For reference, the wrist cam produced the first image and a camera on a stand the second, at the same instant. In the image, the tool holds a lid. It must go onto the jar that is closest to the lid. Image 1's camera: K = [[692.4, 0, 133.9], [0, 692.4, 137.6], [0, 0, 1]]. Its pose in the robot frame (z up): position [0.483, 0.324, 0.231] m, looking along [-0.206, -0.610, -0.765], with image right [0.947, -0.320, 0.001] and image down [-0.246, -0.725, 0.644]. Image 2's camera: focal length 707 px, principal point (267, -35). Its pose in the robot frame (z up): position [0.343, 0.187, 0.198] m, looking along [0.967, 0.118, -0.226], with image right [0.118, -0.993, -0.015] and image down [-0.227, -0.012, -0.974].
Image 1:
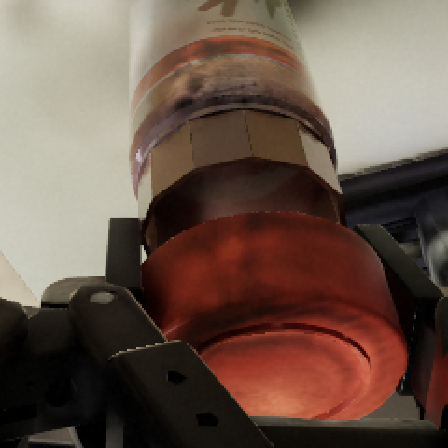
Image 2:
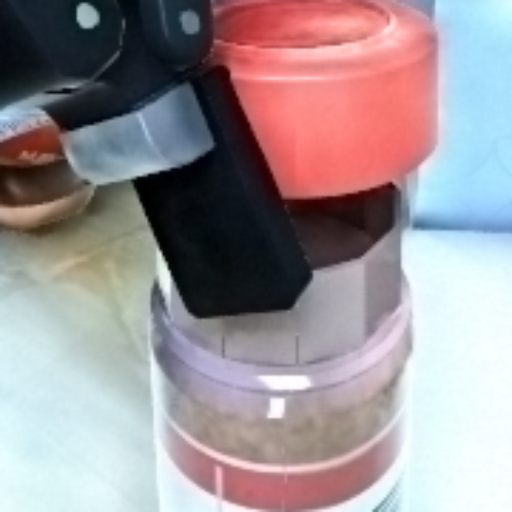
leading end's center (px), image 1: (254, 298)
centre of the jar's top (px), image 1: (242, 234)
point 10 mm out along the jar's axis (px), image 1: (248, 268)
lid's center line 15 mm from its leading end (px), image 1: (265, 359)
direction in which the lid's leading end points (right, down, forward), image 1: [-0.01, -0.64, 0.77]
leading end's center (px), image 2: (291, 121)
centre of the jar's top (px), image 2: (279, 199)
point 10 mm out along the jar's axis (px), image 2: (278, 153)
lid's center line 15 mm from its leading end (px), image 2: (290, 47)
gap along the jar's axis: 17 mm
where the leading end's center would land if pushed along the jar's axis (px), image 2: (291, 199)
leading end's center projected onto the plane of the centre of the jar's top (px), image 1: (245, 240)
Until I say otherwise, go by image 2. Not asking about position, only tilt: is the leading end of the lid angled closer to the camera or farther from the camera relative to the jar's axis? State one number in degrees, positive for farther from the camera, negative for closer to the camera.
-1
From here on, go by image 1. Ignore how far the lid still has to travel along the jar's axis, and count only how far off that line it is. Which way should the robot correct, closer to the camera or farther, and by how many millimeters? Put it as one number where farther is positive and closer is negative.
-2 mm
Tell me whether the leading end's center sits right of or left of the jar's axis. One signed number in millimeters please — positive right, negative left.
0
